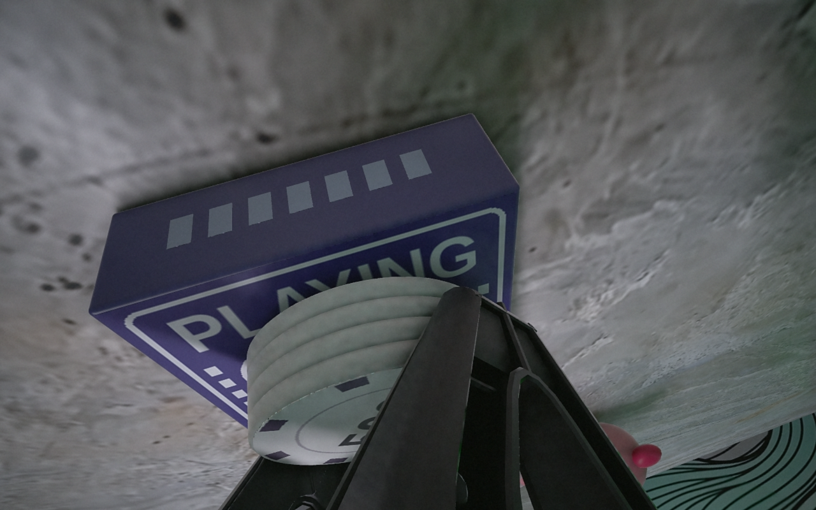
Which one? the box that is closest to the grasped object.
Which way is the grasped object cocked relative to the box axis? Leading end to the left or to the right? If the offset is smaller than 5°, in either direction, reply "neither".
neither

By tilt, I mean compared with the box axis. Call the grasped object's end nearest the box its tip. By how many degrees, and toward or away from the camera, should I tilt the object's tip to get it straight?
2.9 degrees, away from the camera.

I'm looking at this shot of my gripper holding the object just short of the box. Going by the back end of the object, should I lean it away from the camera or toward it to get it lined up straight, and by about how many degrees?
Toward the camera, 2.9°

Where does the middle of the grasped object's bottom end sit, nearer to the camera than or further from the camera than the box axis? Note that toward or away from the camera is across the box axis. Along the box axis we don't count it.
nearer

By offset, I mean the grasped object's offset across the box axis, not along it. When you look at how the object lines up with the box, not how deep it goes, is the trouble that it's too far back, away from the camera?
No
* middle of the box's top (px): (375, 381)
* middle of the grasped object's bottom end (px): (370, 344)
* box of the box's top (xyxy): [82, 185, 524, 473]
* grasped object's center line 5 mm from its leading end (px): (376, 371)
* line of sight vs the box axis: 65.2°
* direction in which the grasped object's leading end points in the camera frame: [-0.23, -0.77, 0.59]
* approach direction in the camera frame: [-0.25, -0.74, 0.63]
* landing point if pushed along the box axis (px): (367, 329)
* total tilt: 3.1°
